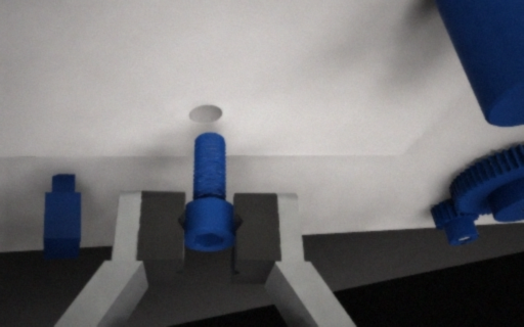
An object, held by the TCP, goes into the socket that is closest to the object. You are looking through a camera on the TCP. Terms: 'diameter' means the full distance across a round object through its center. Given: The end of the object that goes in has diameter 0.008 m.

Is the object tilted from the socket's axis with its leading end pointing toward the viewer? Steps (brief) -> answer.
If it were straight, the object would be seen about 59° from end-on
It's seen about 54° from end-on
Its rear end leans 59 - 54 = 5° toward the viewer, so its leading end points away from the viewer
Answer: no

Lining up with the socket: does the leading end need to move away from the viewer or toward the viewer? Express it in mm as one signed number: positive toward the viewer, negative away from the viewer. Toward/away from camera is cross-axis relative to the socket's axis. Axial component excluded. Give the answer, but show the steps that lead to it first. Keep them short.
Leading end at (210, 141), socket at (205, 115)
Gap along the axis ≈ 10.4 mm
Pushed straight in, it lands at (205, 108)
Its miss has a component of 6.2 px toward the viewer
Scale that way ≈ 2.07 px/mm
Offset = 6.2 / 2.07 = 3.0 mm
Answer: -3.0

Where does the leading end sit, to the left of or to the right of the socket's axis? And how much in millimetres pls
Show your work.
Leading end at (210, 141), socket at (205, 115)
Gap along the axis ≈ 10.4 mm
Pushed straight in, it lands at (205, 108)
Its miss has a component of 1.0 px to the right
Scale that way ≈ 3.69 px/mm
Offset = 1.0 / 3.69 = 0.3 mm
Answer: right, 0.3 mm

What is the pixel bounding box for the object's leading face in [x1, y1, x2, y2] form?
[194, 132, 225, 150]

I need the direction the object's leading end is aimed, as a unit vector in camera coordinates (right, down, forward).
[-0.05, -0.83, 0.56]
